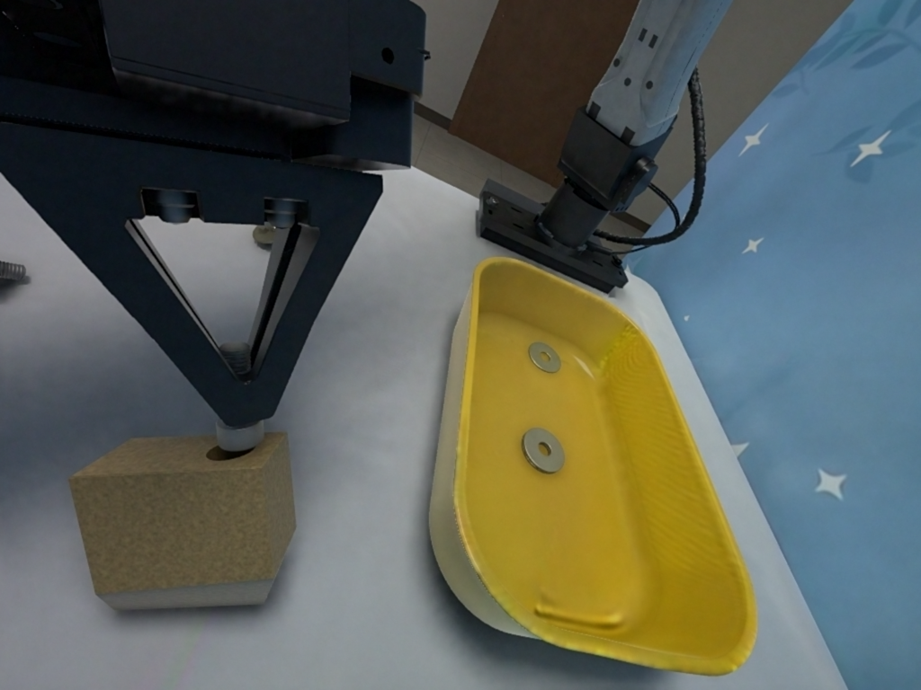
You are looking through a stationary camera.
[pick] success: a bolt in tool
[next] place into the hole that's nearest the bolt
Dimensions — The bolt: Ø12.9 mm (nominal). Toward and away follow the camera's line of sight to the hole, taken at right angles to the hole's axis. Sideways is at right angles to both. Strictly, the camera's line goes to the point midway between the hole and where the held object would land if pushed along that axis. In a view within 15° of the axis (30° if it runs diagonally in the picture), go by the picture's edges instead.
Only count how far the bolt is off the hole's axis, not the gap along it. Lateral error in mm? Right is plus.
3.0 mm

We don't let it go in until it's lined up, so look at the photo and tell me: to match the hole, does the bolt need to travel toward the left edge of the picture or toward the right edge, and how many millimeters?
Toward the left edge, 3.0 mm

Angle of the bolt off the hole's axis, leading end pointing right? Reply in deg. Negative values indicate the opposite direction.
-1.9

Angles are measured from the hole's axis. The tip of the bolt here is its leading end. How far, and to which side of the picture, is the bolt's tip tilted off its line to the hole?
1.9° to the left

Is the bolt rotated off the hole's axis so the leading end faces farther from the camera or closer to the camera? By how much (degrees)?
farther, 8.1°
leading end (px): (241, 440)
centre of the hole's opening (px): (231, 449)
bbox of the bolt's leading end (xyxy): [217, 430, 264, 452]
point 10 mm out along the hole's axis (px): (227, 420)
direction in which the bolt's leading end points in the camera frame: [-0.11, 0.94, 0.31]
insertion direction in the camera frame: [-0.01, 0.98, 0.21]
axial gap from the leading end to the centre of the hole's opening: 2.3 mm
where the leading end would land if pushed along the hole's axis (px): (242, 447)
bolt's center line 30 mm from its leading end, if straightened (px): (230, 350)
